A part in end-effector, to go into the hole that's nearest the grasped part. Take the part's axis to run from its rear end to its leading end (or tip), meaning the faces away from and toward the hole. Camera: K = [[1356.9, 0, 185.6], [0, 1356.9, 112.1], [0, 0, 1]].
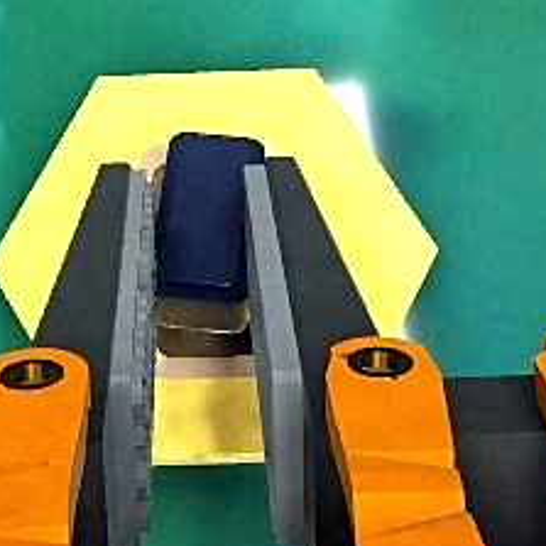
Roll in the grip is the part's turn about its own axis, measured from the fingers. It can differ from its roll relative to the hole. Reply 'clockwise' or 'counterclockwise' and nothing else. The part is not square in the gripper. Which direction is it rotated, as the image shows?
clockwise

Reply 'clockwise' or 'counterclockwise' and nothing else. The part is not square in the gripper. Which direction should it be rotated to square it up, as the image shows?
counterclockwise

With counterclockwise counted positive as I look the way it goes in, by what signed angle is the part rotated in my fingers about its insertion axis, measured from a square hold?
-9°

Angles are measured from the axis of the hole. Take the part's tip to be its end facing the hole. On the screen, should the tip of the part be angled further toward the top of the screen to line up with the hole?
Yes

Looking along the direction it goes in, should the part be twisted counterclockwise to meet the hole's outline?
Yes.

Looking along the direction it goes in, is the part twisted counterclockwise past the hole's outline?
No.
